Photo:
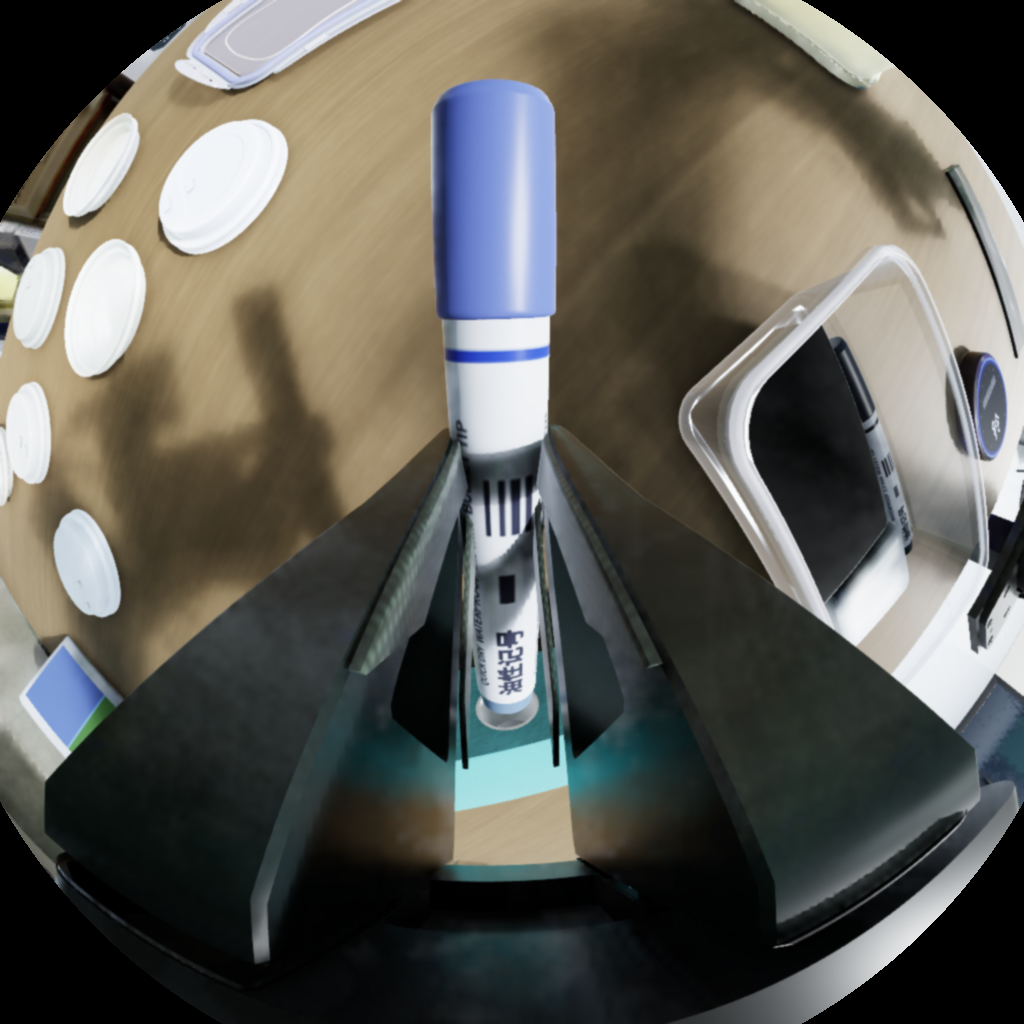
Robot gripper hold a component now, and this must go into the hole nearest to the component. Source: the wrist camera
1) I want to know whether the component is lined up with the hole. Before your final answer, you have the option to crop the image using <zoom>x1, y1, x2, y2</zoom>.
<zoom>370, 520, 640, 790</zoom>
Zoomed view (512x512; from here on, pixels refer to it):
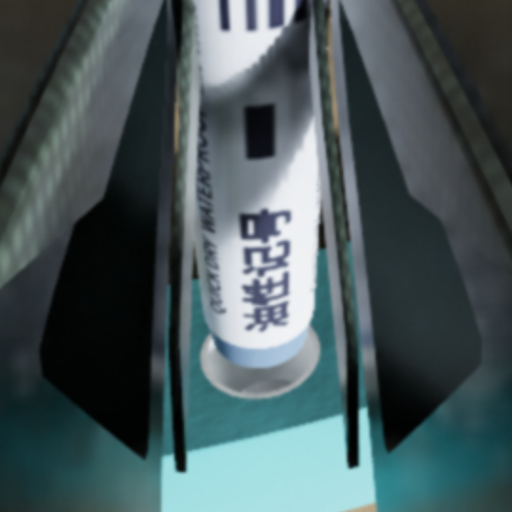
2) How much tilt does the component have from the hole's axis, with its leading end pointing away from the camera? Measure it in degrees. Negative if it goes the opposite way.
2
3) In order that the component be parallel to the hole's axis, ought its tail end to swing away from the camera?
Yes
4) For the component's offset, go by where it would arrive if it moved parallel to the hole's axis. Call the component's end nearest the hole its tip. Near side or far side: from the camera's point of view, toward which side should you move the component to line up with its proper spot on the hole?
Far side
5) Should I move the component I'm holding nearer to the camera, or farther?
I should move it farther.
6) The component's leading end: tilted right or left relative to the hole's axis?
Left
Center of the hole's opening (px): (260, 352)
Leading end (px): (259, 334)
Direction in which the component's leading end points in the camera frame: [0.01, 0.85, 0.52]
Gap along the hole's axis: 10.5 mm
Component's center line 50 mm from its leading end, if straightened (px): (215, 104)
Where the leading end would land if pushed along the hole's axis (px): (266, 366)
